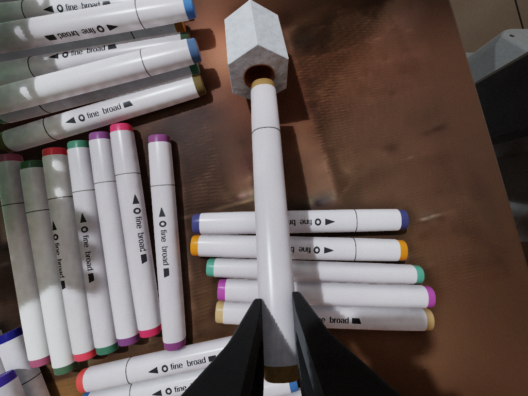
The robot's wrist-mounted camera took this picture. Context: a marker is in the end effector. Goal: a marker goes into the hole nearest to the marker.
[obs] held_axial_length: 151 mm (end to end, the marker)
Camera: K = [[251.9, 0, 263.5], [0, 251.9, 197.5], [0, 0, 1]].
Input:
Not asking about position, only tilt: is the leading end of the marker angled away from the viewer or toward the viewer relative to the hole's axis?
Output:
Toward
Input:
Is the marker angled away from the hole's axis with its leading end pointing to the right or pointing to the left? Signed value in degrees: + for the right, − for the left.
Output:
+4
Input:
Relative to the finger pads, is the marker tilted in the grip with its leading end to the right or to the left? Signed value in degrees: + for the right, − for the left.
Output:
-1
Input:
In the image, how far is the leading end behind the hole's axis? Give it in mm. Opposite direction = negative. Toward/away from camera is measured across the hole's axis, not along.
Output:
+5
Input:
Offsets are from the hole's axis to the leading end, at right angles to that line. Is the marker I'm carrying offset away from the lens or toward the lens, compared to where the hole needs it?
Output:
It's offset away from the lens.
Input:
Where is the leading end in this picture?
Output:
x=263, y=85
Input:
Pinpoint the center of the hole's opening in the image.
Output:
x=259, y=77
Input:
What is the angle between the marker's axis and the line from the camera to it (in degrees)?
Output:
44
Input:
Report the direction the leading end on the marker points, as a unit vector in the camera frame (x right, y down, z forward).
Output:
[-0.05, -0.93, 0.37]
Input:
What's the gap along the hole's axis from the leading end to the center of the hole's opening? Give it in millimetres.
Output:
2 mm
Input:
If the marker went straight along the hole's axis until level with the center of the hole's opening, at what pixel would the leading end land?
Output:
x=262, y=83
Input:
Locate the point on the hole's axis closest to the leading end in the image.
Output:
x=259, y=79
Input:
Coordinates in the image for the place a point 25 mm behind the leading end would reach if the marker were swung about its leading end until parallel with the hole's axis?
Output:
x=267, y=115
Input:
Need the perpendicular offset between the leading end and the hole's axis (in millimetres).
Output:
5
